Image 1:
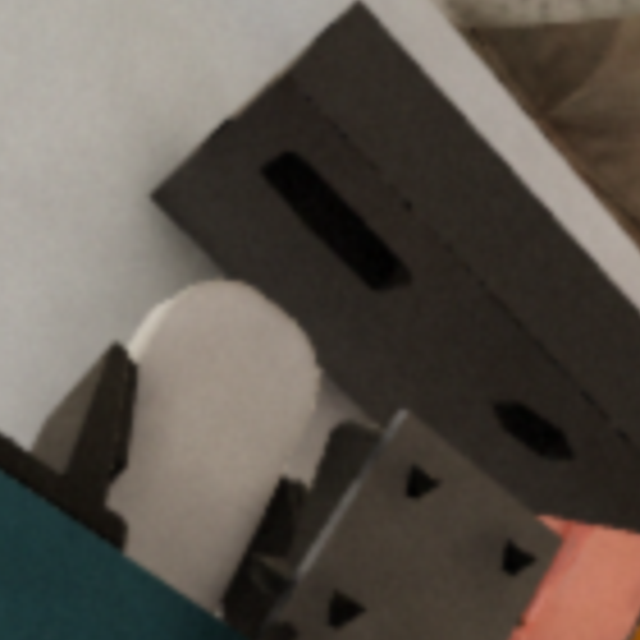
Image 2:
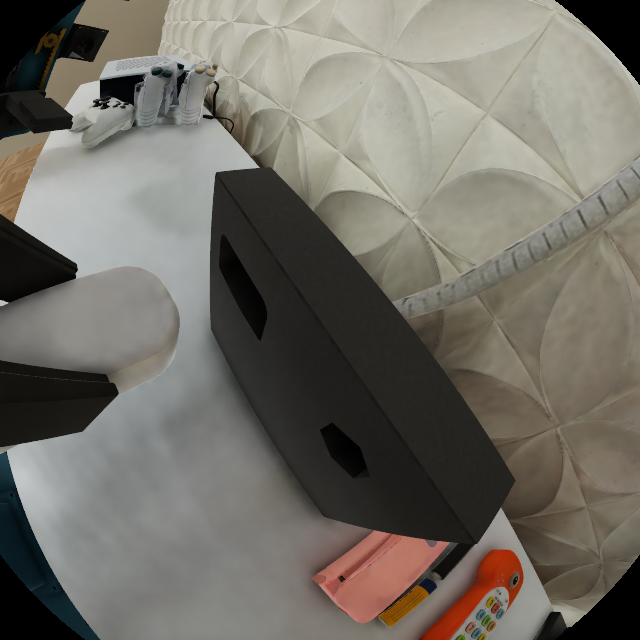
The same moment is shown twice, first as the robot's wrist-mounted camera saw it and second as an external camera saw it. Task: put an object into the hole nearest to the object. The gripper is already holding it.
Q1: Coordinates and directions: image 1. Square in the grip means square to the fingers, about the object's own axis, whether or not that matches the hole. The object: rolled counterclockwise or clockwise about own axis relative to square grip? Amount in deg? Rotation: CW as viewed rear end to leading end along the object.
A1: counterclockwise, 1.2°

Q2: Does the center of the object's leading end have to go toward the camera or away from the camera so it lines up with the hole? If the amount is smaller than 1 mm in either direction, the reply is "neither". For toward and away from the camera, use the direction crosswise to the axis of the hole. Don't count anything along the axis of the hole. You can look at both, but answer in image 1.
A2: neither

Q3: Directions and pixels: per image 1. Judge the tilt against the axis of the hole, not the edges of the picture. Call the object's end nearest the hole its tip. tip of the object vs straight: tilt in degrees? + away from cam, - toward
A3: +10.7°

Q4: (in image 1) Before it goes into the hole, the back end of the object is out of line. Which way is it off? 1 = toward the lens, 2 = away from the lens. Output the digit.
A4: 1

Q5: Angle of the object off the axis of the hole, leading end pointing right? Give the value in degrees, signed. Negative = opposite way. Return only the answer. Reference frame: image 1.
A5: -10.7
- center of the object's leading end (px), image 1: (258, 311)
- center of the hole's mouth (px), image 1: (335, 225)
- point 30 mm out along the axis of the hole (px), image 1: (260, 311)
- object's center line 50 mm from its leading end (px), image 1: (155, 497)
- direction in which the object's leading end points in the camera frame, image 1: [0.42, -0.74, 0.53]
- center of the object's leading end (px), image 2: (169, 307)
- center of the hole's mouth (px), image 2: (239, 285)
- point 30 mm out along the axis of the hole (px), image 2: (171, 308)
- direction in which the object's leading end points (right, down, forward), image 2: [0.61, -0.31, 0.73]
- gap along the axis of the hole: 30.5 mm
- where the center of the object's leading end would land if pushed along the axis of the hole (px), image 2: (238, 284)
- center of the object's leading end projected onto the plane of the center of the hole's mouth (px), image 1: (334, 224)
